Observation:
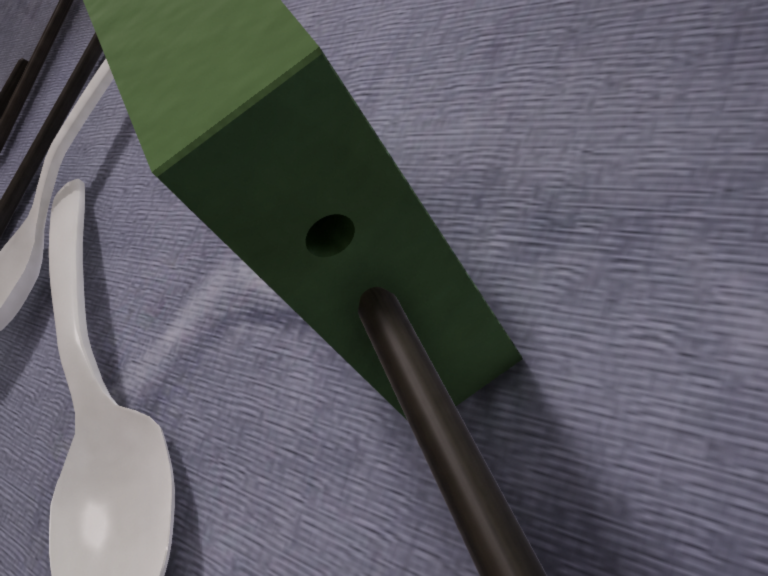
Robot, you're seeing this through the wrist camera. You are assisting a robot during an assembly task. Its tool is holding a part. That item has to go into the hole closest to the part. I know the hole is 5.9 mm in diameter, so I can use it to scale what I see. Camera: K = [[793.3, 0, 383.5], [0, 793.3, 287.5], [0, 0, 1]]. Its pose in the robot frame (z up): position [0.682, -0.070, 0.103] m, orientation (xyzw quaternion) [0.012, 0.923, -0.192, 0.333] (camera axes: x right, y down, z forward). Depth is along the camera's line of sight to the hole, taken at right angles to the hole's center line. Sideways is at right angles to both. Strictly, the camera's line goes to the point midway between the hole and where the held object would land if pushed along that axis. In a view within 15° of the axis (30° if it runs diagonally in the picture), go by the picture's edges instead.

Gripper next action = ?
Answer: Tilt the part's tail end 4.0 degrees to the right, pivoting on its leading end. Shift the part 2.6 mm toward the viewer. Then guide it straight in.

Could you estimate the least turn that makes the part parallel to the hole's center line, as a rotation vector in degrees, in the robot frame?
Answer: [-2, -2, 3]

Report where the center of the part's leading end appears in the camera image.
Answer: (373, 297)

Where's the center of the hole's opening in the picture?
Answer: (330, 236)

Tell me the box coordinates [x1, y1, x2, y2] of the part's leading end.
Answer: [353, 281, 392, 313]

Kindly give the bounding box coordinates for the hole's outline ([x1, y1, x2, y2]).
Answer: [305, 214, 354, 257]

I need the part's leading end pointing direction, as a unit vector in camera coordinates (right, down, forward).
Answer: [-0.34, -0.64, 0.69]

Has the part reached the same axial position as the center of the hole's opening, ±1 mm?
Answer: no

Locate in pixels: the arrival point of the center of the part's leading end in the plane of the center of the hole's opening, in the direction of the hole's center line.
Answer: (342, 248)

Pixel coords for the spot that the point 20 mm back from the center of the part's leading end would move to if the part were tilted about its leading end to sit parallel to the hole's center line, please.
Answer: (460, 436)
